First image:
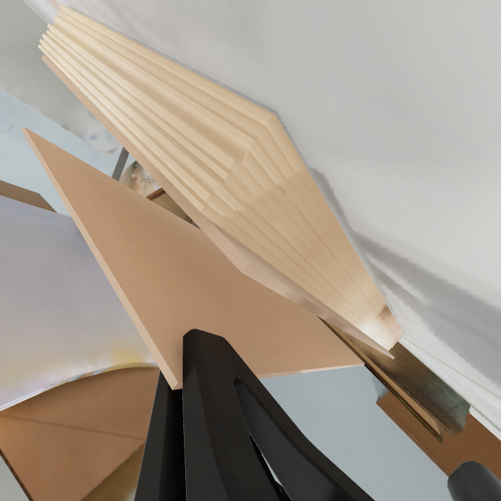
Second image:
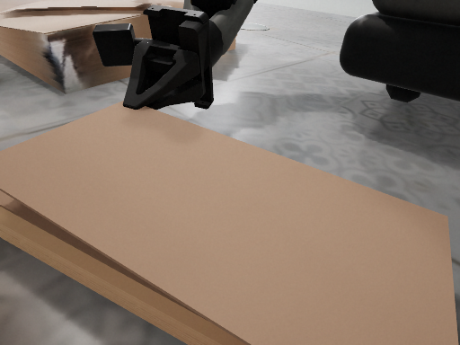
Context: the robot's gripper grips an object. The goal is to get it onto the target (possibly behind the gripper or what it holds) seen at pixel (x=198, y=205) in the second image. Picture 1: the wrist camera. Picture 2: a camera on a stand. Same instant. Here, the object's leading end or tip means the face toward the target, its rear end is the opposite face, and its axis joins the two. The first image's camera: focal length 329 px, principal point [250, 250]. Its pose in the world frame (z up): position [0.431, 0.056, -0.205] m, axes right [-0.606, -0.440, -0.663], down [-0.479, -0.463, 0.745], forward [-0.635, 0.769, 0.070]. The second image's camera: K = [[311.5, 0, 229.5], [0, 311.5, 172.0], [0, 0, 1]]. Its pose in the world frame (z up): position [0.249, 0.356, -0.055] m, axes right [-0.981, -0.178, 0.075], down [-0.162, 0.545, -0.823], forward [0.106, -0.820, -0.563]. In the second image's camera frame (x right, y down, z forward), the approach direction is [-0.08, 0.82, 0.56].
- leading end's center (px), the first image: [255, 287]
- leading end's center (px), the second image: [209, 194]
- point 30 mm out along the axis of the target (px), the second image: [198, 170]

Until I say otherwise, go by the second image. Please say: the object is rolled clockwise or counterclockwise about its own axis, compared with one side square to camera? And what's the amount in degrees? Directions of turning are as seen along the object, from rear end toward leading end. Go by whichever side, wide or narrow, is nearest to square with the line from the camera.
clockwise, 30 deg
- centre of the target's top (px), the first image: [281, 264]

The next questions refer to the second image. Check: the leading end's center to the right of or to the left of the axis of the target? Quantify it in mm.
right, 7 mm

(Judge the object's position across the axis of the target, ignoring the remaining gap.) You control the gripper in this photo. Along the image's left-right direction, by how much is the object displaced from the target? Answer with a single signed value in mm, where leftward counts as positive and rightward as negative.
-7 mm

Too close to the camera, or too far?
Too close.

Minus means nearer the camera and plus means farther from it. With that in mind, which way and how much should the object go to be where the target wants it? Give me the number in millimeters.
+16 mm
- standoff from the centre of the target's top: 23 mm
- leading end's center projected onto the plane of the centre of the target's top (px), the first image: [279, 261]

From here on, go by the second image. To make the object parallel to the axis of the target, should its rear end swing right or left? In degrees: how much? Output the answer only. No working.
left, 1 deg

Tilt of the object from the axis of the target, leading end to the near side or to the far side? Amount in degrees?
far side, 1 deg

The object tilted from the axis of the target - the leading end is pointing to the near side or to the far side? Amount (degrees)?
far side, 1 deg

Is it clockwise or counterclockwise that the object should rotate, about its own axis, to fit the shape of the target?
counterclockwise

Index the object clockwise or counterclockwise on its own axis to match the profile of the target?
counterclockwise
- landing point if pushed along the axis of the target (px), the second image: [208, 222]
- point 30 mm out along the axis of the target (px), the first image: [248, 301]

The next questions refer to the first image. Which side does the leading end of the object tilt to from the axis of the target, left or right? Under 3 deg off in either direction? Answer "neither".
neither
